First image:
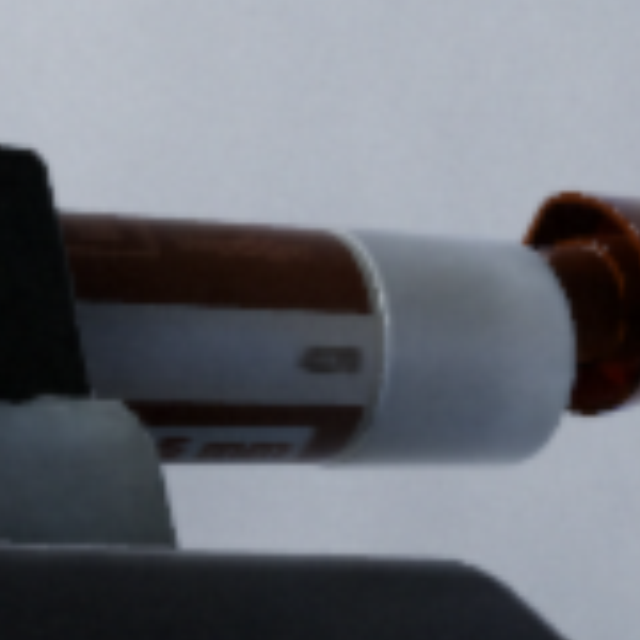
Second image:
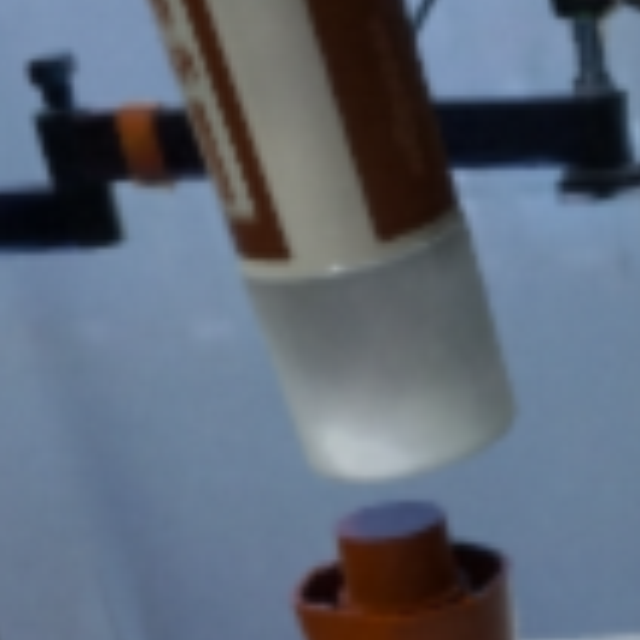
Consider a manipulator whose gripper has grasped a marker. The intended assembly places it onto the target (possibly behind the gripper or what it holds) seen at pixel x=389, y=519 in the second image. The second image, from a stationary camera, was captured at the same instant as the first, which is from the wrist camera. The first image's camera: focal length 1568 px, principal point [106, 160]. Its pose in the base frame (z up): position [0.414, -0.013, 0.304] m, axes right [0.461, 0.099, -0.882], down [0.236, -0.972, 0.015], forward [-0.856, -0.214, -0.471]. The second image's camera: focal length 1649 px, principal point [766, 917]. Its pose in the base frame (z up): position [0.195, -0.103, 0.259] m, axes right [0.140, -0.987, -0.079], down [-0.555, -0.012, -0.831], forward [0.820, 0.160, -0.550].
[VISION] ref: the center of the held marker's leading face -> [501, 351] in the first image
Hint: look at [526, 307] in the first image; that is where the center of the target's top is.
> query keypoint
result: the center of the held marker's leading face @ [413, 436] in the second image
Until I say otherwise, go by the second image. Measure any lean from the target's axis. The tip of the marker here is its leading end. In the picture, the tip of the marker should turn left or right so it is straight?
left
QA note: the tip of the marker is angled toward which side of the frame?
Right
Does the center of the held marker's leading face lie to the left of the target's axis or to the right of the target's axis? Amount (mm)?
3.3 mm right
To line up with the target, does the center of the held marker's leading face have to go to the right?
No
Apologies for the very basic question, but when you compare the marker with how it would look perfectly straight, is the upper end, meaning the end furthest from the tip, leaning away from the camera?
No
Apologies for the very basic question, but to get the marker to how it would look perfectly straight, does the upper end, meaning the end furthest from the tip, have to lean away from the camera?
Yes
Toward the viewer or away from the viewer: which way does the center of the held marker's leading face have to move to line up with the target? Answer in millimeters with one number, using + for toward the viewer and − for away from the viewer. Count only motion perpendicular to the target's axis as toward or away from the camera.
2.8
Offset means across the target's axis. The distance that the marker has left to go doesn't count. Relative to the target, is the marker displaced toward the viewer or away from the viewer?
Away from the viewer
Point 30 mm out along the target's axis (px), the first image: [215, 331]
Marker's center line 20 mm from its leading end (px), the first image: [278, 343]
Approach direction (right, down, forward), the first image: [0.88, -0.01, 0.47]
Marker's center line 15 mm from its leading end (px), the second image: [357, 254]
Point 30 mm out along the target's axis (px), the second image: [306, 127]
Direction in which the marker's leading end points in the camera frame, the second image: [0.16, 0.77, 0.62]
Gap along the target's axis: 5.7 mm
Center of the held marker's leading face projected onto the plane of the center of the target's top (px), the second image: [426, 503]
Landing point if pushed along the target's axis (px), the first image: [555, 346]
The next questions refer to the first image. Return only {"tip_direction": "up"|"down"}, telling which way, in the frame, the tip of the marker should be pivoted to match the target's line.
{"tip_direction": "up"}
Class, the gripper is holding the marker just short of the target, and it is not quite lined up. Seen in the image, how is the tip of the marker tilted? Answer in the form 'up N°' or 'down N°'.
down 6.0°
